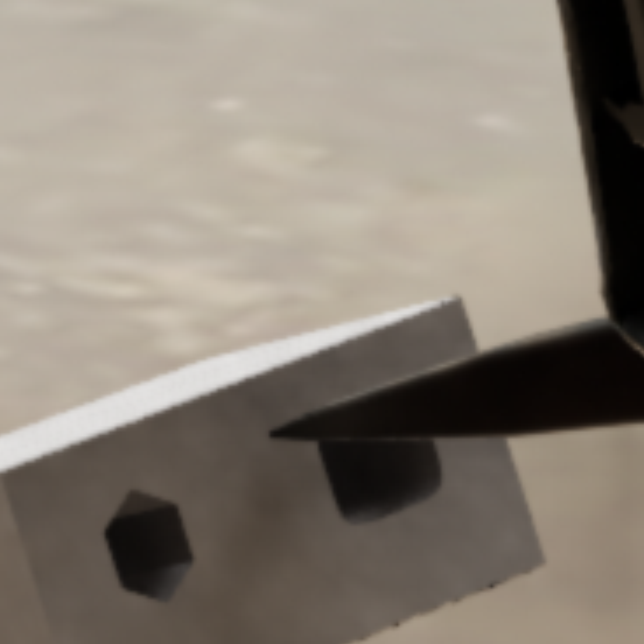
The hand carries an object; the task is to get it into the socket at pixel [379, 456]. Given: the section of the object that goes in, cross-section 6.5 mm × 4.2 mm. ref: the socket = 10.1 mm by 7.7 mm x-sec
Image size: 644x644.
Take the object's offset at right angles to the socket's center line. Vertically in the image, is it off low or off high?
High

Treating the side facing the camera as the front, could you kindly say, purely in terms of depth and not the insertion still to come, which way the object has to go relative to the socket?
Toward the back

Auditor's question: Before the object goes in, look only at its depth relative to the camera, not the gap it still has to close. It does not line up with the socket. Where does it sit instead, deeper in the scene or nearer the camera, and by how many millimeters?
Nearer the camera, 8 mm

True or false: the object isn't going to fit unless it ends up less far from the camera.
False

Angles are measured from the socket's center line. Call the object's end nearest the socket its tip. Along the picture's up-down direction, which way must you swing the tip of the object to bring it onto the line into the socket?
Downward

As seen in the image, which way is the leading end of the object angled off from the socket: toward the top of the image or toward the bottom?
top
